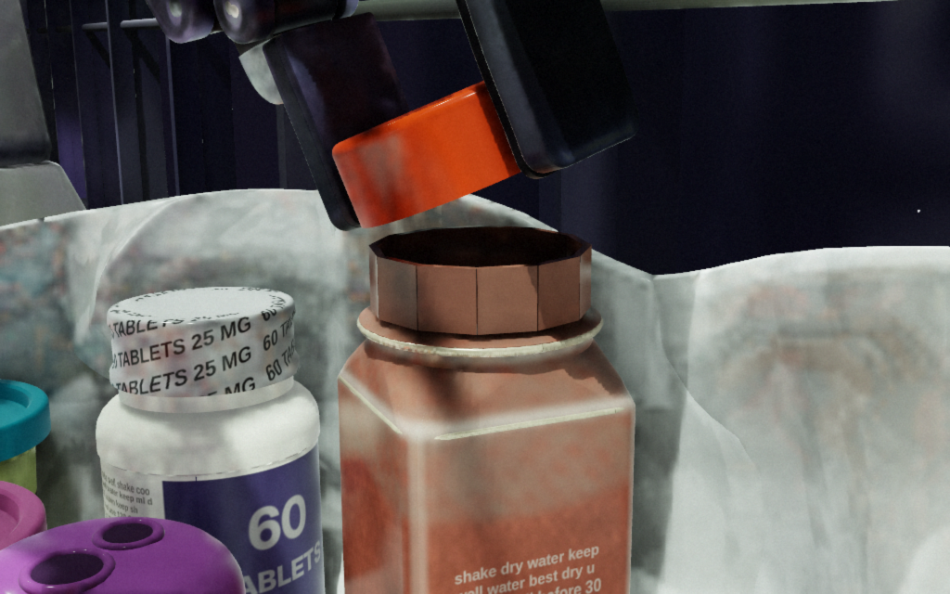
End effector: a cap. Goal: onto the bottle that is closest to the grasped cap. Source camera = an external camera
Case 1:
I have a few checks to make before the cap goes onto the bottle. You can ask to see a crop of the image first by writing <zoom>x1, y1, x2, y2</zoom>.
<zoom>350, 20, 790, 460</zoom>
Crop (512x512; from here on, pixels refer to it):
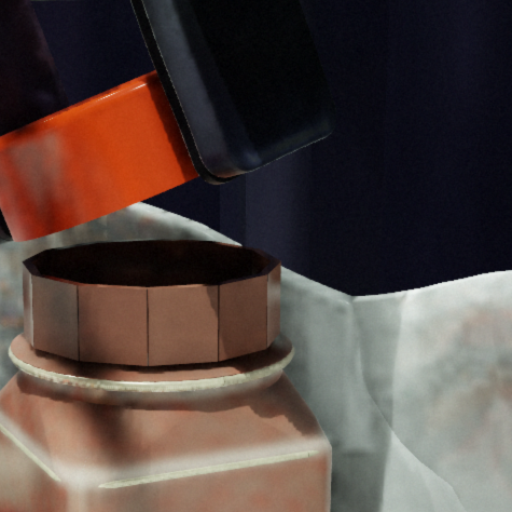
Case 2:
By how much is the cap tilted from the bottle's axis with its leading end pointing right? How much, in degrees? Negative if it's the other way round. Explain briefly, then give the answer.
Leading end at [153, 182]
10 mm back along its center line: [126, 118]
If it were straight, that would be at [152, 112]
The difference has a component of 26.5 px left
At about 6.95 px/mm, that's 26.5 / 6.95 = 3.8 mm
Its rear end leans asin(3.8 / 10) = 22° that way, so its leading end points right
So: 22
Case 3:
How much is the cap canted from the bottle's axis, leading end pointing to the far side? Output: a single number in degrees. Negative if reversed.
-1
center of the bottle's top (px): [151, 260]
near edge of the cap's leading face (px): [152, 201]
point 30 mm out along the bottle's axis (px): [150, 51]
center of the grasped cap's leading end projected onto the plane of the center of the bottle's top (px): [153, 259]
